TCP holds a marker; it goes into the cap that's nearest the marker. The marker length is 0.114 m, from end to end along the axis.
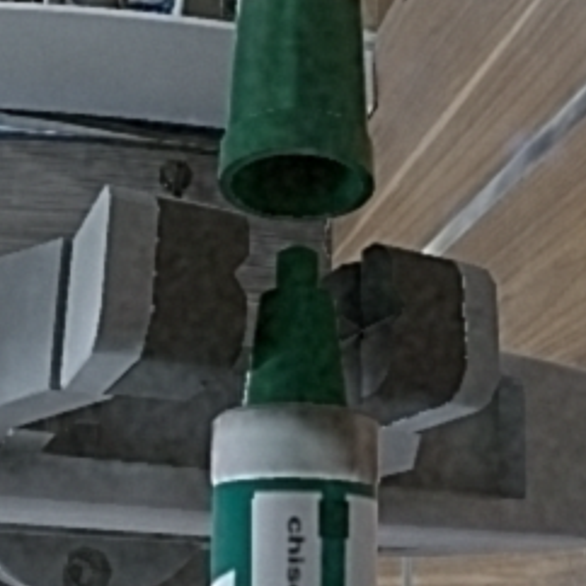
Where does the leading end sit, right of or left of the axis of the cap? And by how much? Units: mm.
right, 0.2 mm
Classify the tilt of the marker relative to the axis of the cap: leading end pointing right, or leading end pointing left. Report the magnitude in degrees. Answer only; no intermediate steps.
left, 1°
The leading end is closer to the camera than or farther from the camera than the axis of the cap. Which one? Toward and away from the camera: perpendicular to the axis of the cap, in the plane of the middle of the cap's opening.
closer
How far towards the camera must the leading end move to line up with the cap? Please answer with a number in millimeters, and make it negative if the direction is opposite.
-2.3
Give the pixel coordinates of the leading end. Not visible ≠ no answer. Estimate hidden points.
[297, 238]
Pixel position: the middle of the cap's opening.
[296, 187]
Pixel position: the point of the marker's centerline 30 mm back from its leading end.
[294, 518]
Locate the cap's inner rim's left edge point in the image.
[230, 186]
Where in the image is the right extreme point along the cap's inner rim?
[363, 189]
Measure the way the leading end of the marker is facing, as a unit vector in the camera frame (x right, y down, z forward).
[0.02, -0.99, 0.12]
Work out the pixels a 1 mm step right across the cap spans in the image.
8.9
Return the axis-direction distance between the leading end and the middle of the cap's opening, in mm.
7.6 mm
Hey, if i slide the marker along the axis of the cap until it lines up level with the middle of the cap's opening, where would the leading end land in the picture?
[298, 177]
